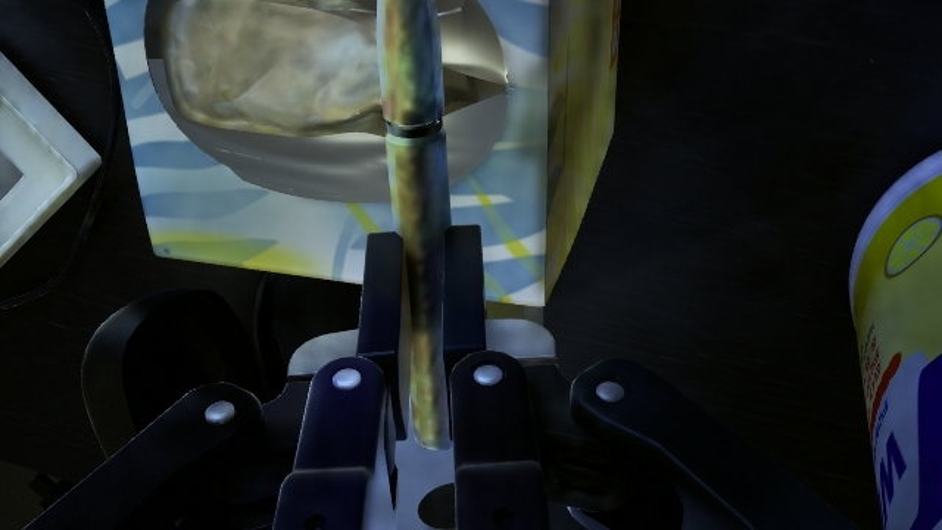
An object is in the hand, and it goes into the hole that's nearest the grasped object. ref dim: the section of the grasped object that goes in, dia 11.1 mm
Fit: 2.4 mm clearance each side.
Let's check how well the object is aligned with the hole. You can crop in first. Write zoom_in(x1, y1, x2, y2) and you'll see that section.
zoom_in(250, 170, 610, 530)
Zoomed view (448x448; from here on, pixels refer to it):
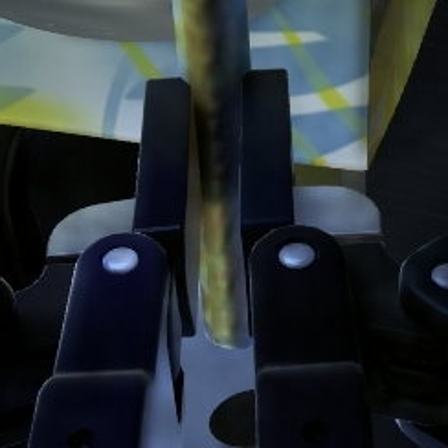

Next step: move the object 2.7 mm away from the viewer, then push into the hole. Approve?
Not yet. That move goes the wrong way. Swing the object's rear end 6° to the left and 7° away from the viewer, pivoting on its leading end. Shift the object 2.7 mm toward the viewer. Then guide it straight in.

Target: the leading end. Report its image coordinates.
(235, 331)

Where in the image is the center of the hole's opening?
(252, 416)

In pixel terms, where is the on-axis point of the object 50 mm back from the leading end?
(216, 87)

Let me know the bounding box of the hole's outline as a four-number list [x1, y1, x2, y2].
[208, 388, 296, 447]

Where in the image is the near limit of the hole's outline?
(258, 445)

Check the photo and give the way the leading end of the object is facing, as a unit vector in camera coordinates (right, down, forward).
[0.04, 0.86, 0.52]

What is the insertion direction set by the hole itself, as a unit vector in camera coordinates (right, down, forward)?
[0.17, 0.89, 0.42]

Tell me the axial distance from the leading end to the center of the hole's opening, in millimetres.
16.9 mm

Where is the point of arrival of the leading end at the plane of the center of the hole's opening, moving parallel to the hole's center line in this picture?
(252, 407)
